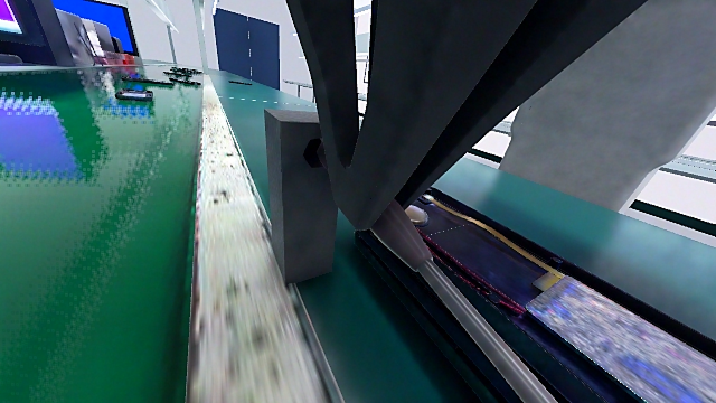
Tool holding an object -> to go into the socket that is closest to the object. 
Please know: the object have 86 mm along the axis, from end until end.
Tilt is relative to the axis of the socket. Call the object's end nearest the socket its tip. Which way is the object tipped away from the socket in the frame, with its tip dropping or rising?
rising
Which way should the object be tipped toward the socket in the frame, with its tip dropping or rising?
dropping
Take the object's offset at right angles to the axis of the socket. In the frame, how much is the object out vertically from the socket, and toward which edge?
1.3 mm, toward the top edge
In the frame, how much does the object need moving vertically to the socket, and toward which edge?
1.3 mm, toward the bottom edge
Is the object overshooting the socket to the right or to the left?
right
